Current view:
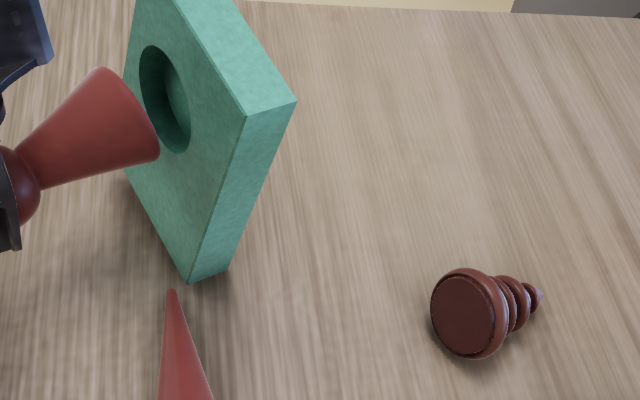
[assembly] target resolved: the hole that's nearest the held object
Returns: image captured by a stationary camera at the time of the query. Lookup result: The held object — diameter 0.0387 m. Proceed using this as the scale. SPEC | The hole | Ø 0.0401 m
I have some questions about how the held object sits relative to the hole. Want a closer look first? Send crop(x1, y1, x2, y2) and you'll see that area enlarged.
crop(0, 0, 340, 340)
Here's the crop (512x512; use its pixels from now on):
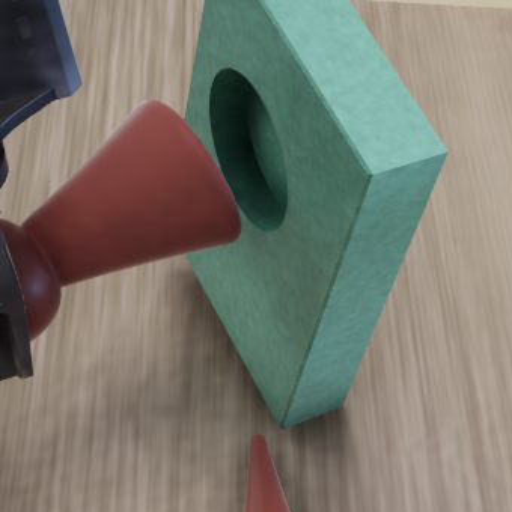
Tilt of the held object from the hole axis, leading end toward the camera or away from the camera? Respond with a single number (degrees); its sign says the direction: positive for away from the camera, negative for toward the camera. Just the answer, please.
-5
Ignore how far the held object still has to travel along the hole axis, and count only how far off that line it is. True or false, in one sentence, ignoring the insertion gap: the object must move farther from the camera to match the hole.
False, it must not move farther from the camera.
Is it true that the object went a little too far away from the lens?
Yes
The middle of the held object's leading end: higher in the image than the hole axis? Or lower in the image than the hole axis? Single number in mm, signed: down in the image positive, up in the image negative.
0.6
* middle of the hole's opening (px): [247, 151]
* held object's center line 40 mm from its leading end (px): [49, 257]
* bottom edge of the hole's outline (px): [271, 232]
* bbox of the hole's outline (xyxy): [209, 67, 287, 231]
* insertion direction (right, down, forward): [0.82, -0.30, 0.49]
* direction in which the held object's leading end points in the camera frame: [0.76, -0.54, 0.35]
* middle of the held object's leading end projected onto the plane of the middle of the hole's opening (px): [244, 154]
